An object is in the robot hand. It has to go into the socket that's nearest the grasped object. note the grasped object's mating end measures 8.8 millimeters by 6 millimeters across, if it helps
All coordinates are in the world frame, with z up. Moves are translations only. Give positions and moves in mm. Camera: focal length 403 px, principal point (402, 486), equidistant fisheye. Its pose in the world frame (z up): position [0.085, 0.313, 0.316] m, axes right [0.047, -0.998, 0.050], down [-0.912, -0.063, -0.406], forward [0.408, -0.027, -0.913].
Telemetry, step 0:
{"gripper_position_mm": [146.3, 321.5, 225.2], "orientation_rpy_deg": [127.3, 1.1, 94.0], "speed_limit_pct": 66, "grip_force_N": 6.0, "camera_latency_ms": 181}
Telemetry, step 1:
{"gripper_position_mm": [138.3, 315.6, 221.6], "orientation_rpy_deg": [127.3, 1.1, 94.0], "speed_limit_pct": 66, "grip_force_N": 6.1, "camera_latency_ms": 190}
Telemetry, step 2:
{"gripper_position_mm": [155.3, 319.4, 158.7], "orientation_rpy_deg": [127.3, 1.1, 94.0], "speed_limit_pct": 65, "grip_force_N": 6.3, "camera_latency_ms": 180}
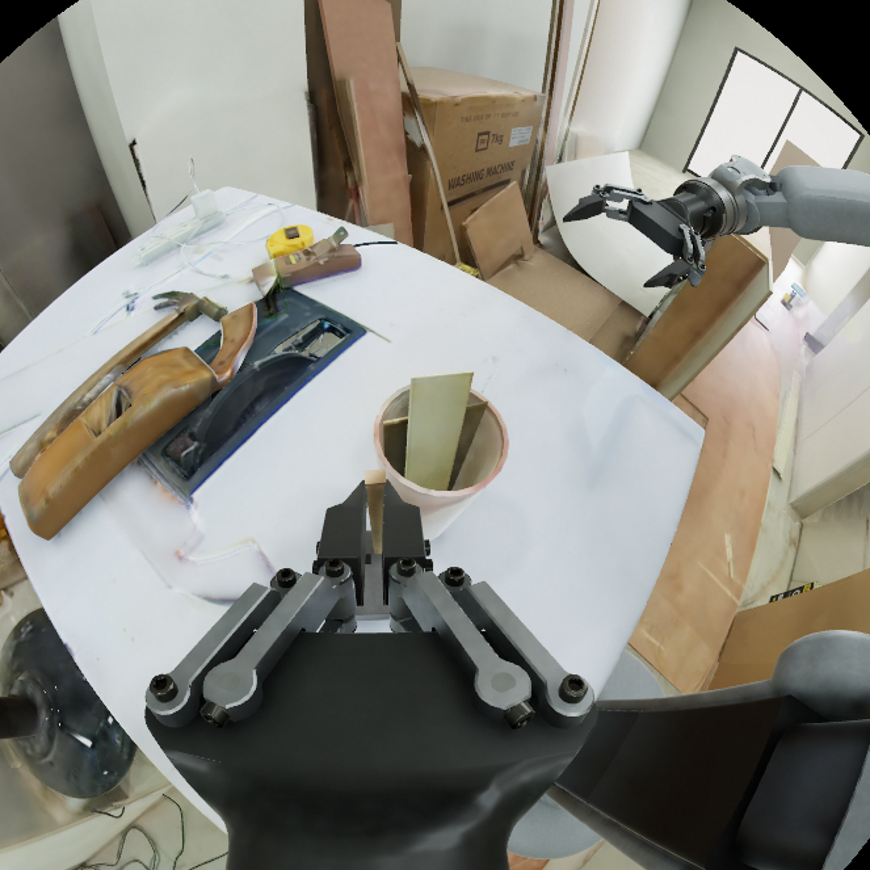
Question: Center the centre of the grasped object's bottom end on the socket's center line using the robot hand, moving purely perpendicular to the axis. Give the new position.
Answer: [148.7, 330.2, 158.7]

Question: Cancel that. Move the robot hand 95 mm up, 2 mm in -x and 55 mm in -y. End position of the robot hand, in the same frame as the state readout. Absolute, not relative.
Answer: [153.3, 264.4, 253.7]
